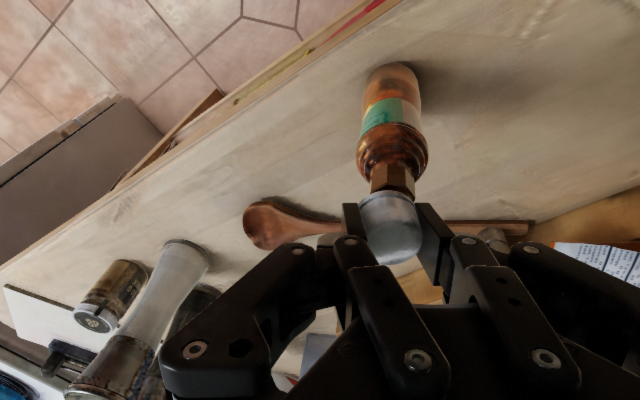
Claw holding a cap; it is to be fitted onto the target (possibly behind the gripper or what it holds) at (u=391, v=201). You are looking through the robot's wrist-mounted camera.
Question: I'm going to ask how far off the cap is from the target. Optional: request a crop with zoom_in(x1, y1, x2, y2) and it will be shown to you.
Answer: zoom_in(320, 150, 440, 270)
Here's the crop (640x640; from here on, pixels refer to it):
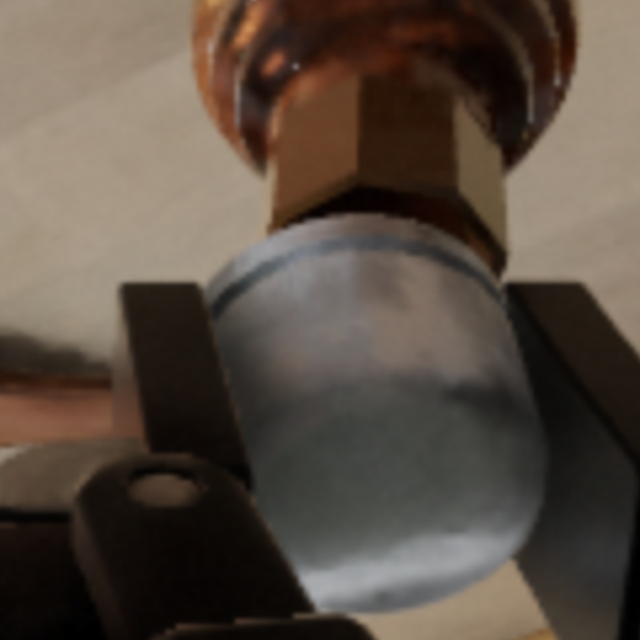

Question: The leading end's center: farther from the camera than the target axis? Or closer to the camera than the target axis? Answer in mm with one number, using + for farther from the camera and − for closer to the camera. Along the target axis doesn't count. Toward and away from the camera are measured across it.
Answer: -3.6

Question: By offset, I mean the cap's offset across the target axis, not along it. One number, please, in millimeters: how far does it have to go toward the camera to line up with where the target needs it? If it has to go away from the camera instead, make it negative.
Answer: -3.6 mm

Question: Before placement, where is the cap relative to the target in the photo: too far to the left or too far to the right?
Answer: It's too far to the left.

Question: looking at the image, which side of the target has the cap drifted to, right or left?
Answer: left

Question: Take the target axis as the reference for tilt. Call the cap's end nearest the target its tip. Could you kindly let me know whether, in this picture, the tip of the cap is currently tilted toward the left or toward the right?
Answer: The tip is tilted toward the left.

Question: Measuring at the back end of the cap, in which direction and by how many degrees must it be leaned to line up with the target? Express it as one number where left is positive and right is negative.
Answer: +10°

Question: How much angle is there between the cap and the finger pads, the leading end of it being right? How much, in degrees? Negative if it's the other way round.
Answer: 0
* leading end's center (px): [342, 349]
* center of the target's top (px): [379, 272]
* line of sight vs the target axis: 39 degrees
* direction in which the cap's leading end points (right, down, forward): [-0.01, -0.59, 0.81]
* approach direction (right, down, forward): [0.16, -0.63, 0.76]
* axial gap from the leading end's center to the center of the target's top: 15.4 mm
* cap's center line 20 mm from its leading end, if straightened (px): [337, 511]
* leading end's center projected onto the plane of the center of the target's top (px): [346, 242]
